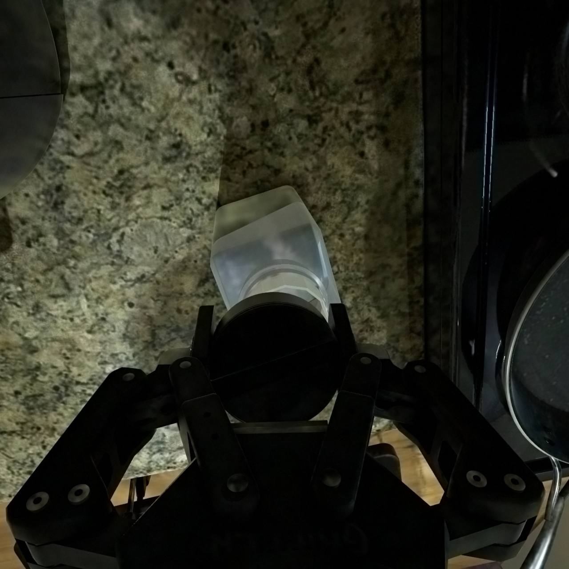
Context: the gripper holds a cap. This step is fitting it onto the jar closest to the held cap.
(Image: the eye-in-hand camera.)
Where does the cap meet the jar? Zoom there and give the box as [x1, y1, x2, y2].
[130, 190, 410, 470]
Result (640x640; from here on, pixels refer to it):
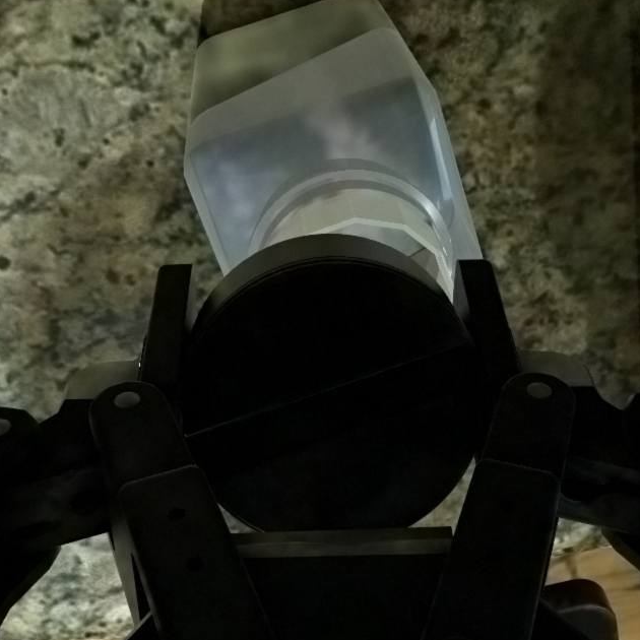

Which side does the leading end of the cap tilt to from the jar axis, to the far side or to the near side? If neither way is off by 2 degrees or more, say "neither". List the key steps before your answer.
If it were straight, the cap would be seen about 32° from end-on
It's seen about 22° from end-on
Its rear end leans 32 - 22 = 10° to the near side, so its leading end points to the far side
Answer: far side

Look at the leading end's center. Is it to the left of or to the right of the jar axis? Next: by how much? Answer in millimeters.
9.6 mm left

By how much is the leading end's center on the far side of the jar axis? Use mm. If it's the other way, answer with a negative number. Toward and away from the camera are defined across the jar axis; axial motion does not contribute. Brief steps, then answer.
Leading end at (327, 367), jar at (361, 307)
Gap along the axis ≈ 51.0 mm
Pushed straight on, it lands at (308, 252)
Its miss has a component of 64.4 px to the near side
Scale that way ≈ 3.73 px/mm
Offset = 64.4 / 3.73 = 17.3 mm
Answer: -17.3
